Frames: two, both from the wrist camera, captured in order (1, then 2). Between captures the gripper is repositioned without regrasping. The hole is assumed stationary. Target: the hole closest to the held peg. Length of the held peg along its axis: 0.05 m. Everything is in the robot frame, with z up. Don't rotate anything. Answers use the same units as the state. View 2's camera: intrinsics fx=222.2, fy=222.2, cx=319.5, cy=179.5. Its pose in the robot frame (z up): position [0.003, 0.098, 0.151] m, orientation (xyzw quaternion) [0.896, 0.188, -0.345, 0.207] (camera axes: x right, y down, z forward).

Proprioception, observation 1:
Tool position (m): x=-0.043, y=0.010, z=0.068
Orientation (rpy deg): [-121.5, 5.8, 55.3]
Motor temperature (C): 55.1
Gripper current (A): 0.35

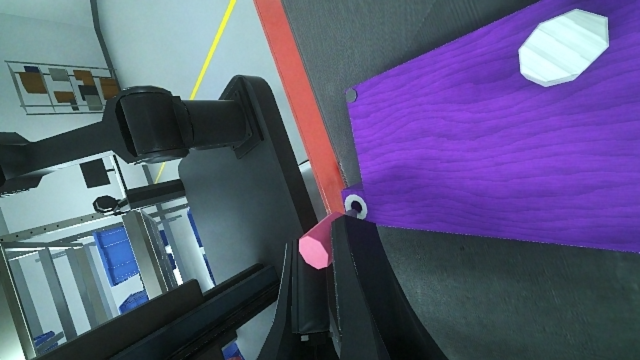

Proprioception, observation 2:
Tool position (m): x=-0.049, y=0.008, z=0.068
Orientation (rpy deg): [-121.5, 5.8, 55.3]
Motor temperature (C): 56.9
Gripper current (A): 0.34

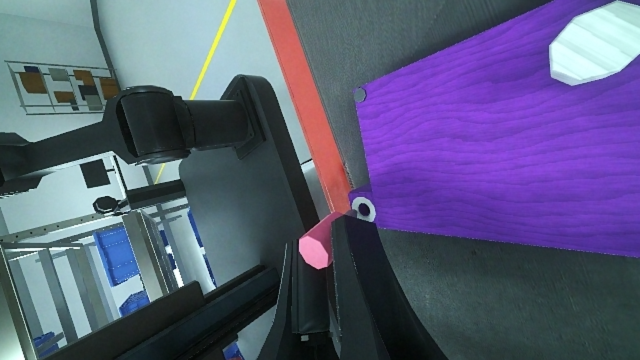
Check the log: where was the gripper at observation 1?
x=-0.043, y=0.010, z=0.068
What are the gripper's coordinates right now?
x=-0.049, y=0.008, z=0.068
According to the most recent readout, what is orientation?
[-121.5, 5.8, 55.3]
